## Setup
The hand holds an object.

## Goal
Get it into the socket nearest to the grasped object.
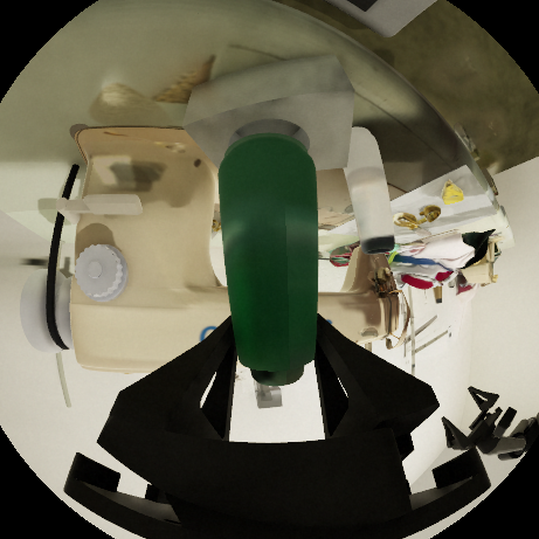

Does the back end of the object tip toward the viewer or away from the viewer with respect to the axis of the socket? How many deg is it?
4 degrees away

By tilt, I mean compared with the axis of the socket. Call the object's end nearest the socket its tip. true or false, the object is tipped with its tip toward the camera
true

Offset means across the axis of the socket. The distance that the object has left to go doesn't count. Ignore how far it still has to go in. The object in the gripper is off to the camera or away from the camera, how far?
To the camera, 15.9 mm.

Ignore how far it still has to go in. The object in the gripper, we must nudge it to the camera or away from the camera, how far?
Away from the camera, 15.9 mm.

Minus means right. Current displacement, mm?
2.3 mm

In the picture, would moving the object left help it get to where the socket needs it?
No

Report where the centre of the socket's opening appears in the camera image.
[269, 147]

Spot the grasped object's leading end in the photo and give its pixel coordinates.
[266, 159]

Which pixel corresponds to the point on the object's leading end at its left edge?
[224, 162]

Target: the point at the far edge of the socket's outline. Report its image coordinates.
[270, 169]

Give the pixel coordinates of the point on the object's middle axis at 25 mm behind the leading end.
[268, 197]

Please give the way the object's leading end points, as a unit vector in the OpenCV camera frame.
[-0.05, -0.99, 0.11]

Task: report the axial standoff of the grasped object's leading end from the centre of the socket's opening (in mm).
22.4

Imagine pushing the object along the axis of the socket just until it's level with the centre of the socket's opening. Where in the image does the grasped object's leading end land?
[264, 132]
